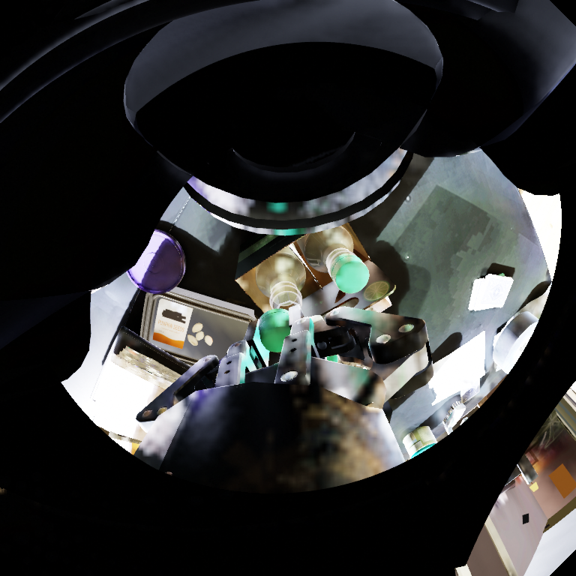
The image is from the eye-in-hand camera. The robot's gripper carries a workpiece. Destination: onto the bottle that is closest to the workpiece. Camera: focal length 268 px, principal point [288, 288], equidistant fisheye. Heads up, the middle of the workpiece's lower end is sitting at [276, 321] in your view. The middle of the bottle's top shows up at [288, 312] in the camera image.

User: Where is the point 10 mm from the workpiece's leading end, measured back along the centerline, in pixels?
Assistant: [278, 332]
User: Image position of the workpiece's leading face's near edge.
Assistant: [273, 308]
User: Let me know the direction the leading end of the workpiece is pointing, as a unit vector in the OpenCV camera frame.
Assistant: [-0.17, -0.60, 0.78]
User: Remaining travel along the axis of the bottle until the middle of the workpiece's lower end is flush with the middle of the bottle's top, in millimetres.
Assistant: 10 mm
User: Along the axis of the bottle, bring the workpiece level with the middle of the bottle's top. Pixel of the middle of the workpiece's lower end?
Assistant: [275, 314]
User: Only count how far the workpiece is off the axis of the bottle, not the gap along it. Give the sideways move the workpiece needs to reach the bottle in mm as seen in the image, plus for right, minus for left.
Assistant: +10 mm
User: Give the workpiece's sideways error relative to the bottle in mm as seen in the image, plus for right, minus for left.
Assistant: -10 mm
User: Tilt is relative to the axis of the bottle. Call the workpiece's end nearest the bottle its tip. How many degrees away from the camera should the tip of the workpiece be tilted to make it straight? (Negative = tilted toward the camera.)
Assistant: 12°
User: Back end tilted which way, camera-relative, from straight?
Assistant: Away from the camera.
